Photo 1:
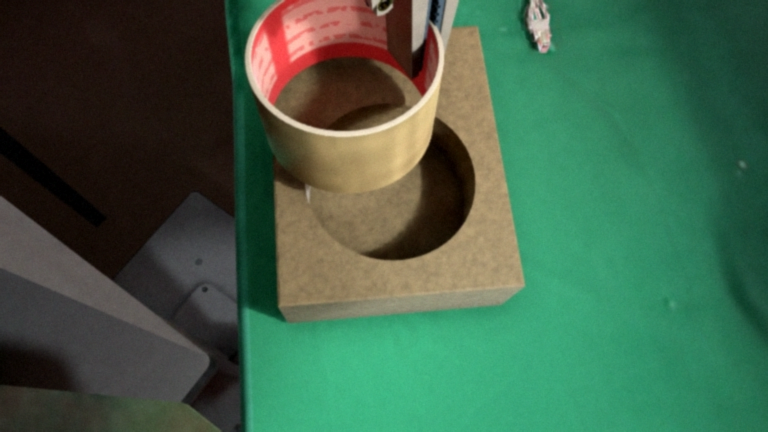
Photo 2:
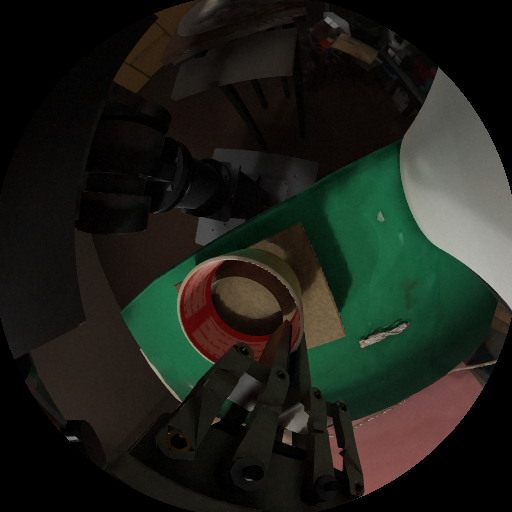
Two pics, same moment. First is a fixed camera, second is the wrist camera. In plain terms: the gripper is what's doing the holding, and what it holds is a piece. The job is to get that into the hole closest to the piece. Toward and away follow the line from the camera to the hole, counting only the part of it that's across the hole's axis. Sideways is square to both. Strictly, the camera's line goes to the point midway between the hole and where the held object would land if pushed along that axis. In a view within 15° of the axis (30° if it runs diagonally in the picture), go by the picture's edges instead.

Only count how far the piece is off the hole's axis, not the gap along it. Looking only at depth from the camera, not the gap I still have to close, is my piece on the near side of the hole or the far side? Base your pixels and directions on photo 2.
It's on the near side.
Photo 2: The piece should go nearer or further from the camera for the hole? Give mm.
Further, 33 mm.
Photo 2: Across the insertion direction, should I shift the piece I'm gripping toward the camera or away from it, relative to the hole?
I should shift it away from the camera.
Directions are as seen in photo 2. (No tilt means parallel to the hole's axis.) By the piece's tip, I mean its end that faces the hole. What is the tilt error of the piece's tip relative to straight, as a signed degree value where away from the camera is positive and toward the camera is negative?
+5°
